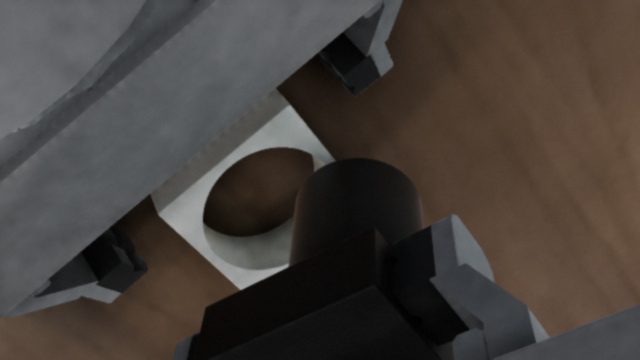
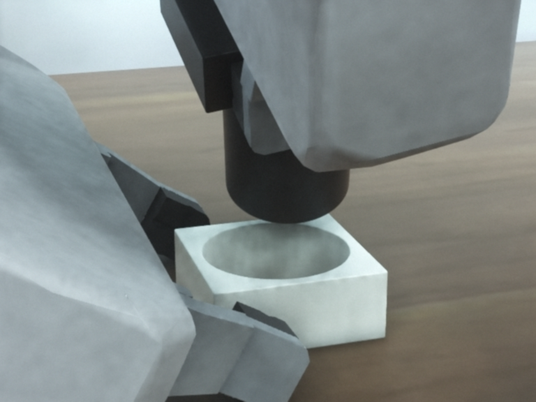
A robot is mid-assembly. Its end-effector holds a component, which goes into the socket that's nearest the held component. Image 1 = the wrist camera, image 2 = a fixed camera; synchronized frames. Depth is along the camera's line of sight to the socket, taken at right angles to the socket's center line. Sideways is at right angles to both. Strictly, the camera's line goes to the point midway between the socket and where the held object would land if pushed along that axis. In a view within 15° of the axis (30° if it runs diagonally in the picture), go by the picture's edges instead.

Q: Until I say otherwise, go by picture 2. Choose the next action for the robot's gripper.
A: Swing the component's back end 25 degrees farther from the camera, pivoting on its leading end. Shift the component 3 mm left and 22 mm closer to the camera. Then push it straight in.
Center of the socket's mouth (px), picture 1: (272, 211)
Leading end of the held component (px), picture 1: (358, 208)
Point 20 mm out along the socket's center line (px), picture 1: (294, 247)
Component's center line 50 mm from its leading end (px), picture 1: (357, 342)
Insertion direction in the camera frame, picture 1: [-0.36, -0.46, 0.81]
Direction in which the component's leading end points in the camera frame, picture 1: [0.04, -0.59, 0.80]
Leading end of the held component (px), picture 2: (287, 180)
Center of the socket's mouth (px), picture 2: (275, 249)
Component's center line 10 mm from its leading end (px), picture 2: (287, 155)
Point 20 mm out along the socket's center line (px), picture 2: (275, 180)
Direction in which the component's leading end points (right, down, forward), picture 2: [0.01, 0.71, 0.70]
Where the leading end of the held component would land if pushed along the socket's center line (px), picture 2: (287, 221)
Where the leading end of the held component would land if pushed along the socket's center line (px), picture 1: (341, 187)
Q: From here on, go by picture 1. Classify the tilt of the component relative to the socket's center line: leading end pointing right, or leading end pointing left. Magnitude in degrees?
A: Right, 24 degrees
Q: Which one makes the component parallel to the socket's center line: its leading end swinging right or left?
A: Left
